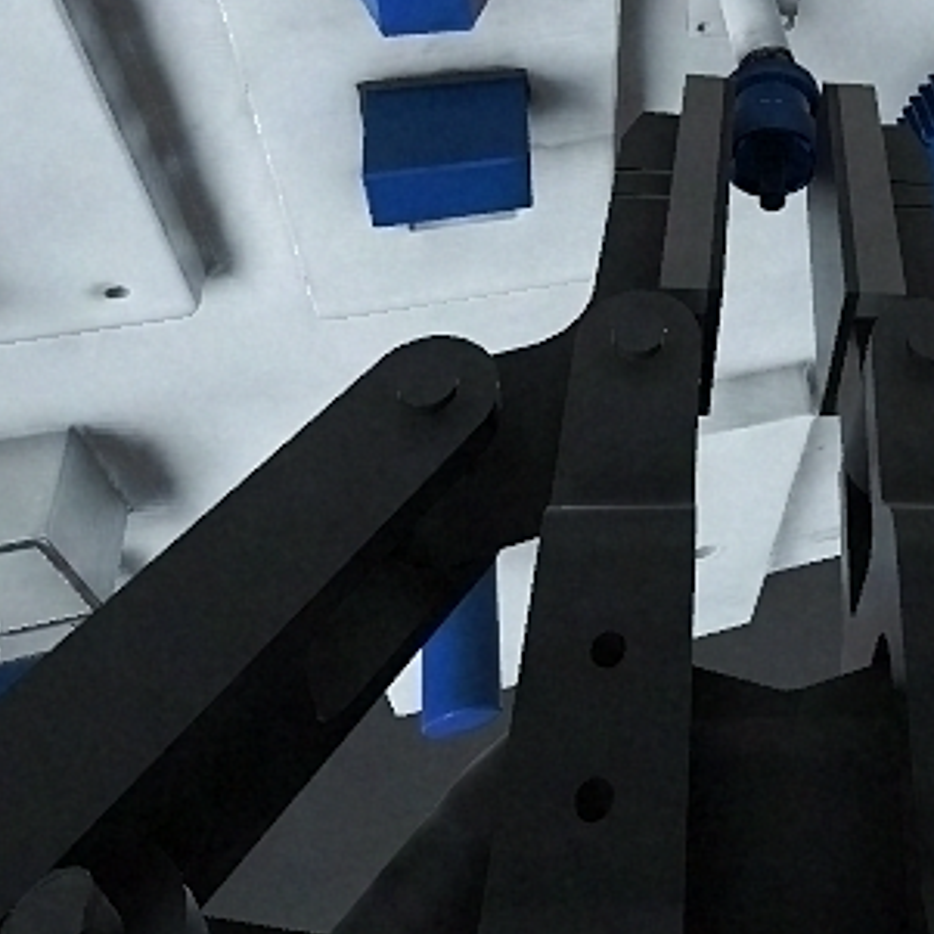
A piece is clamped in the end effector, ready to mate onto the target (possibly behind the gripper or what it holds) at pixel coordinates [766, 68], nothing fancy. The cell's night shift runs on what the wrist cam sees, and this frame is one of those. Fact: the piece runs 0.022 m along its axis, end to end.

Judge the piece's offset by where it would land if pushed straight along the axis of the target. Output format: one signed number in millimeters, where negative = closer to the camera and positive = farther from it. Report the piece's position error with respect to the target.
3.4
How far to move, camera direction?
3.4 mm toward the camera.
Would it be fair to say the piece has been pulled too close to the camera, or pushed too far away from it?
pushed
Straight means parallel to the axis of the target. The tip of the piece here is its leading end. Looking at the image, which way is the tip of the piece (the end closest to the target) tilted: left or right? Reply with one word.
right
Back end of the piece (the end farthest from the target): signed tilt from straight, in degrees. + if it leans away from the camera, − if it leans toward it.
-12°
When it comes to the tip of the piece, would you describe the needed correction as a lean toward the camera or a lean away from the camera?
Toward
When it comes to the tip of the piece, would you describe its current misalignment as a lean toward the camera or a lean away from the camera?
Away
